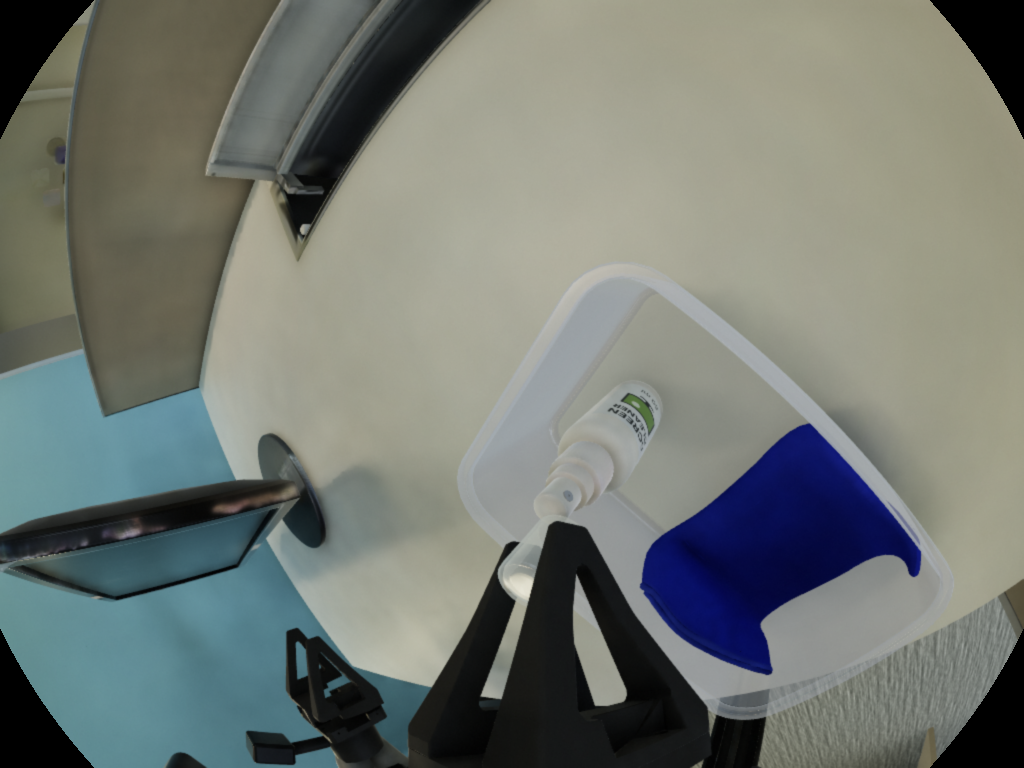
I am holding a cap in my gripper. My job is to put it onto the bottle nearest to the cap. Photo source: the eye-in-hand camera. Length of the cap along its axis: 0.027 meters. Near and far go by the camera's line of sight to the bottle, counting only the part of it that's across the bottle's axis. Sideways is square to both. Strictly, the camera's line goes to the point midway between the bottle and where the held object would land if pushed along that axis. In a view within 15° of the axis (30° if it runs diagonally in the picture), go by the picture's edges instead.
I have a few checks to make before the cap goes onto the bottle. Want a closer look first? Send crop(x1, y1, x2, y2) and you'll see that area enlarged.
crop(480, 440, 650, 610)
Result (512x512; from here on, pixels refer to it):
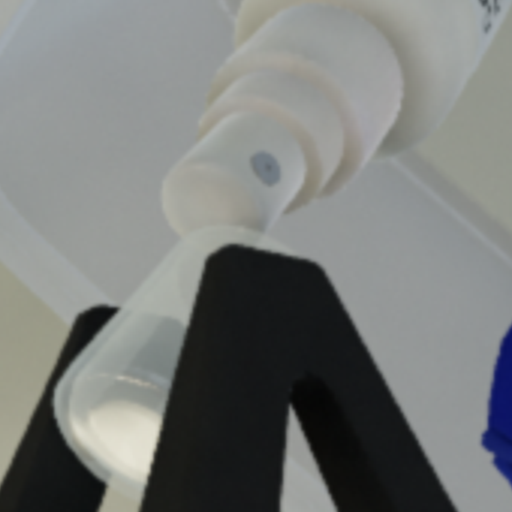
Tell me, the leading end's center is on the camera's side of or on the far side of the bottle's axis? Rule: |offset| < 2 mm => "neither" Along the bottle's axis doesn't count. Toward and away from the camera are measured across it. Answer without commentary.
Far side
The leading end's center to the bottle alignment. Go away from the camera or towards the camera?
Towards
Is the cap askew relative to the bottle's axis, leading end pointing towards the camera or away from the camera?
Towards
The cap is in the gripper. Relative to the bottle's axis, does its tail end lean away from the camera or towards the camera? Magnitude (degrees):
3.6° away
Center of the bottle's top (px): (209, 212)
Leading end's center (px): (251, 296)
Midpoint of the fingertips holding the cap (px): (194, 285)
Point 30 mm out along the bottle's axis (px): (74, 358)
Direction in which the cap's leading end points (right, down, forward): [0.53, -0.30, 0.79]
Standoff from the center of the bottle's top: 2.4 mm
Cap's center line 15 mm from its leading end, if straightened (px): (193, 370)
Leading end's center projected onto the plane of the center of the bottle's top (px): (259, 285)
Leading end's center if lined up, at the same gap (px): (199, 223)
